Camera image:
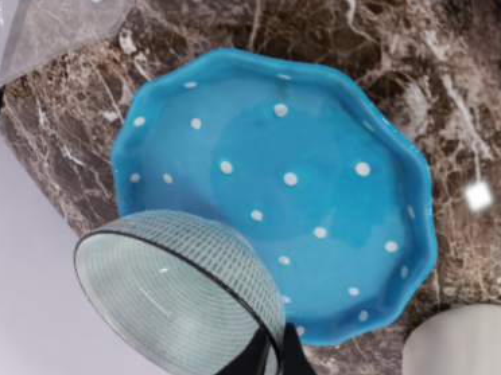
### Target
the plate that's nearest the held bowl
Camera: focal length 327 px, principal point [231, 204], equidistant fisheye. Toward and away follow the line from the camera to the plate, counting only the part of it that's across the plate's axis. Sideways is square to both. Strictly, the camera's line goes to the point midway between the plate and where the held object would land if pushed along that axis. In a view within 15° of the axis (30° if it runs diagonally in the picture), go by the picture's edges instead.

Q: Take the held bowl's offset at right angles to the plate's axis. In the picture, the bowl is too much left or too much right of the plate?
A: Too much left
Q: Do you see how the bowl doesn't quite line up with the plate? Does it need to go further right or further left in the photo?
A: It needs to go further right.
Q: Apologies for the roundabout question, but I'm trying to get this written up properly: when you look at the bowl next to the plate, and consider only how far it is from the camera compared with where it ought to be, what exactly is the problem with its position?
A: It's too far from the camera
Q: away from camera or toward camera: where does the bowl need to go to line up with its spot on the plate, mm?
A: toward camera, 15.4 mm
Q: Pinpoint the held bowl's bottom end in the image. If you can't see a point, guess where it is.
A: [220, 252]
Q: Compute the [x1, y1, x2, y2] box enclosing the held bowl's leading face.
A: [185, 218, 258, 281]
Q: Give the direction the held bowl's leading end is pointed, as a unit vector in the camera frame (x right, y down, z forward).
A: [0.42, -0.52, 0.74]
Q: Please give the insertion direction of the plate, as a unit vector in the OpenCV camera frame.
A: [0.41, -0.51, 0.75]
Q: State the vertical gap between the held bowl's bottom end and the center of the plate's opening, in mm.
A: 7.9 mm
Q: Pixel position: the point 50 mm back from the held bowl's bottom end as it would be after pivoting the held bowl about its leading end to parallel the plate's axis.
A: [174, 315]
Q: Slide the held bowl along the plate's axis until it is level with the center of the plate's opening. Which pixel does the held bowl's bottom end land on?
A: [226, 243]
